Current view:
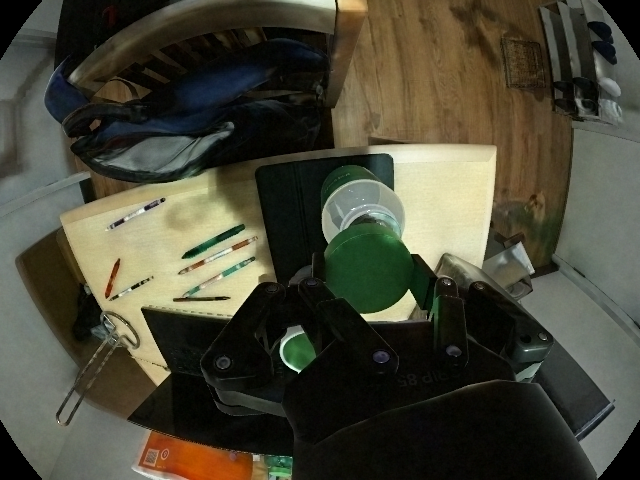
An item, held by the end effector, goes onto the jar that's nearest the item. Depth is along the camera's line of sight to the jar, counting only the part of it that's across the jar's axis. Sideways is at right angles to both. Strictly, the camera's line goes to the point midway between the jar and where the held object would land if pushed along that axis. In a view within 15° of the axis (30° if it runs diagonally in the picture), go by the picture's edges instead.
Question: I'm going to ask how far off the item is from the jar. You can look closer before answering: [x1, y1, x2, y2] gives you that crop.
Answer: [290, 150, 430, 290]
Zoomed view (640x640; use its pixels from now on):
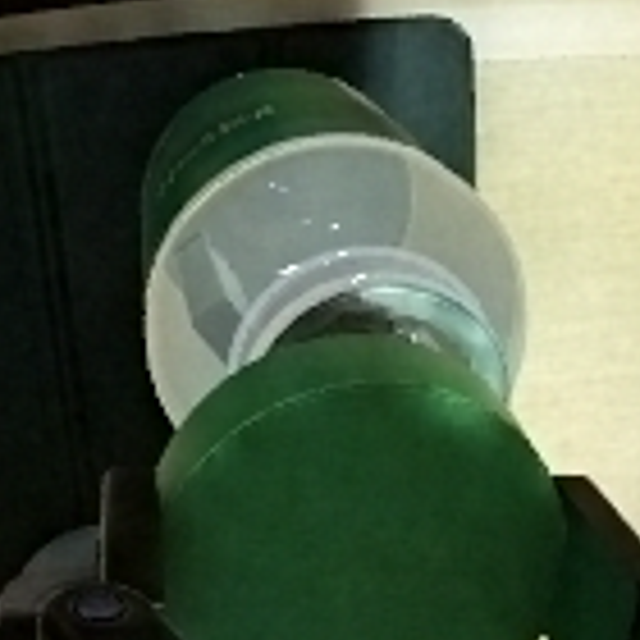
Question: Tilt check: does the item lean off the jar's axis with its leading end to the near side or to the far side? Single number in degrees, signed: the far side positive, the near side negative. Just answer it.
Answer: 4
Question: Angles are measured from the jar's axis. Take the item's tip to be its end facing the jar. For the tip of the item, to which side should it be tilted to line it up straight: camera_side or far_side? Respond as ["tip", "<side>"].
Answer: ["tip", "camera_side"]
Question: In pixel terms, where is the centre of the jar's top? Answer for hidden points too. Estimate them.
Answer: (381, 415)
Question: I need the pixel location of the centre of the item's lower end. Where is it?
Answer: (345, 523)
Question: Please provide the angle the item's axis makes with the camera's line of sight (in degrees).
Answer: 29
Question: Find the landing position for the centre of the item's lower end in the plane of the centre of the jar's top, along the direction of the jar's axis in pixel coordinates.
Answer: (313, 428)
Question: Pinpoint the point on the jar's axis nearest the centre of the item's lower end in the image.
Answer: (424, 507)
